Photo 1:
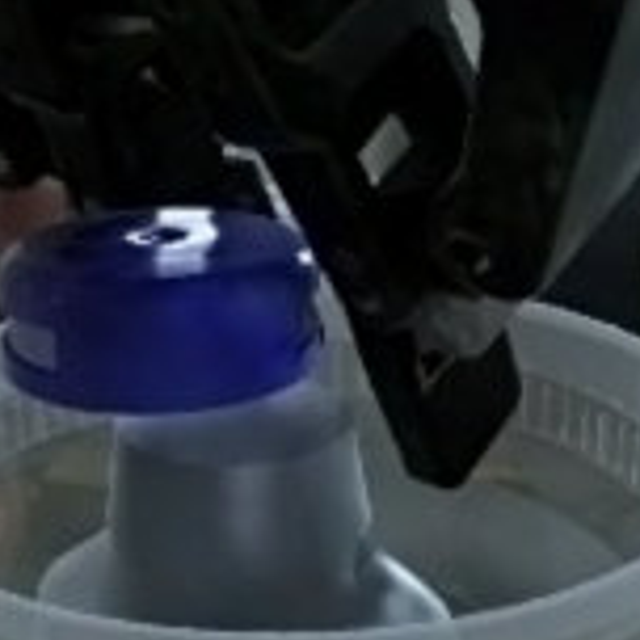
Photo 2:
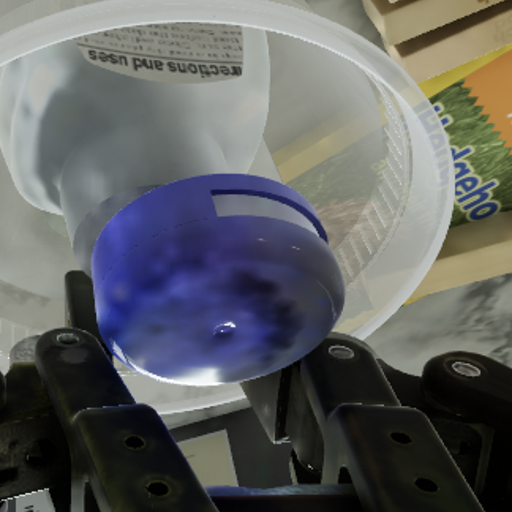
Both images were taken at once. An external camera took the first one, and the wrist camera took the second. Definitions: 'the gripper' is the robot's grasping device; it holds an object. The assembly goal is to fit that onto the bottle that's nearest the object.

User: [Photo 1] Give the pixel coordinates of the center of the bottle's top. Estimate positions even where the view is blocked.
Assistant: (233, 414)

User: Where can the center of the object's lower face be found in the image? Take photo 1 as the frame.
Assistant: (162, 356)

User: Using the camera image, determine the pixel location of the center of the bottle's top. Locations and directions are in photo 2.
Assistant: (153, 243)

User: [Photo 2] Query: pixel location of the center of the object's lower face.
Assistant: (204, 256)

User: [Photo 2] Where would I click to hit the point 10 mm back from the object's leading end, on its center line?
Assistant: (216, 302)

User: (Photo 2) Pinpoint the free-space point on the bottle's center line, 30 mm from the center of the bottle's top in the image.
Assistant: (179, 384)

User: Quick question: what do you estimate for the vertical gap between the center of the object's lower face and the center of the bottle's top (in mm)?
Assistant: 7.7

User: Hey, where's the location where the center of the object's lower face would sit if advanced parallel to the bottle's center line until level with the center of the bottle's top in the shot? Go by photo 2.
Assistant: (196, 224)

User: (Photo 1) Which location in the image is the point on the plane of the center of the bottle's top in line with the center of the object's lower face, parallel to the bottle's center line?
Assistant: (165, 412)

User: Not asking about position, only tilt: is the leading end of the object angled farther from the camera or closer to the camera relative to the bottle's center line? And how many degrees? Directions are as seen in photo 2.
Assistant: 1° closer

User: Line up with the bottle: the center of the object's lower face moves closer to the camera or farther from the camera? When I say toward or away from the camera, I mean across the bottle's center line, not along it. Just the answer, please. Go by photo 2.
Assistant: Farther

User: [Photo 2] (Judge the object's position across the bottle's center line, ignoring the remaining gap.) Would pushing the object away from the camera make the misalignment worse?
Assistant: No
